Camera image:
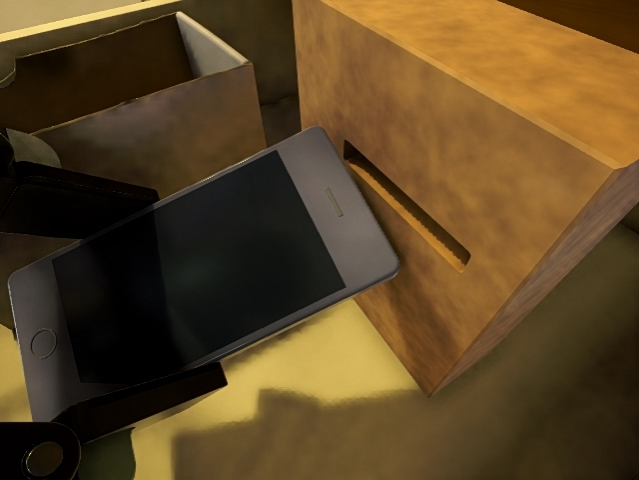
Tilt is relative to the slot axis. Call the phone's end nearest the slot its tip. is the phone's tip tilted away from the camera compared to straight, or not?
no

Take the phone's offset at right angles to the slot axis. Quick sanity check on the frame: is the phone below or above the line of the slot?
Above

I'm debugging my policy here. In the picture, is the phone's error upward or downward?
Upward

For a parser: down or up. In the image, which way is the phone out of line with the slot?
up

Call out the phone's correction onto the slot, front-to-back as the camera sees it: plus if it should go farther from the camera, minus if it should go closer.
-7.8 mm
